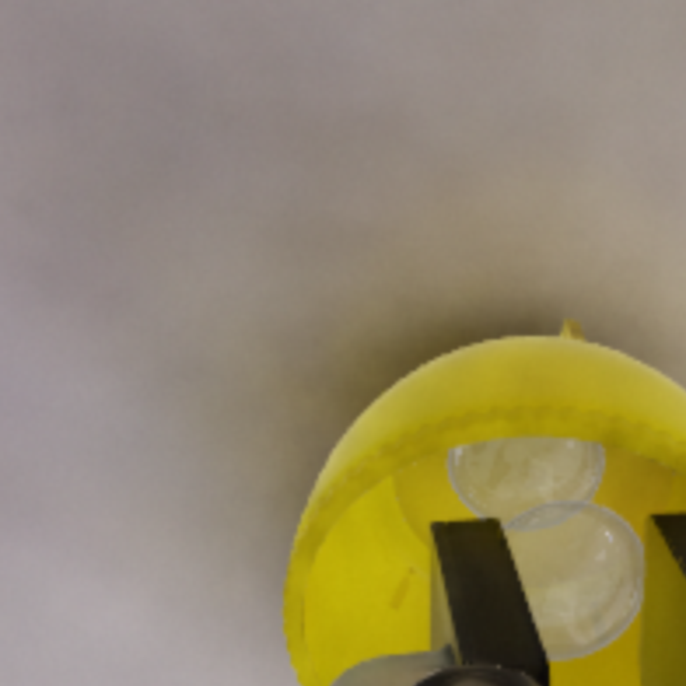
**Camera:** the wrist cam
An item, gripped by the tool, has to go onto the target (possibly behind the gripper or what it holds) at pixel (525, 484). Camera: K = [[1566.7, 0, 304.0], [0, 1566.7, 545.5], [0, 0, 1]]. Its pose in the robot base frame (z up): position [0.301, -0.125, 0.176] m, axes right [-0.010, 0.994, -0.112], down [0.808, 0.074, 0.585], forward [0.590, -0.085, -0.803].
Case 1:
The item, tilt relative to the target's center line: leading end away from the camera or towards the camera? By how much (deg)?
Away, 1 degree
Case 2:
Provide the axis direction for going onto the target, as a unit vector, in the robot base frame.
[0.00, 0.00, -1.00]
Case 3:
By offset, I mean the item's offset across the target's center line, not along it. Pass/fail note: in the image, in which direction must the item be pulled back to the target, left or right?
Left
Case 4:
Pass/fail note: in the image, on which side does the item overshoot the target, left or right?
Right
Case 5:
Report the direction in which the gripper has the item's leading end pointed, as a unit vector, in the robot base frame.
[0.04, -0.15, -0.99]
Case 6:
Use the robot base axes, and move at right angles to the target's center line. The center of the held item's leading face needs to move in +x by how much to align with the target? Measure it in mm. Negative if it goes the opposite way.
5
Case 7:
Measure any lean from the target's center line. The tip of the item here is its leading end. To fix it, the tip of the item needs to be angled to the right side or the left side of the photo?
It needs to be angled to the right side.
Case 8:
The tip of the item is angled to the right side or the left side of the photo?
It is angled to the left side.
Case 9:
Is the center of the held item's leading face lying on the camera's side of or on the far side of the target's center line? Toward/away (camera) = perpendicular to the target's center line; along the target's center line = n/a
Camera's side
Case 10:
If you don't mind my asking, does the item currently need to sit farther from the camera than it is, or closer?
farther
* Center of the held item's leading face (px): x=557, y=568
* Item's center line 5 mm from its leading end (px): x=565, y=594
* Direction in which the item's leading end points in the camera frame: [-0.04, -0.56, 0.83]
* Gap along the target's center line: 24 mm
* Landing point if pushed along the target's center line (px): x=554, y=454
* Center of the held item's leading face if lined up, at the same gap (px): x=525, y=600
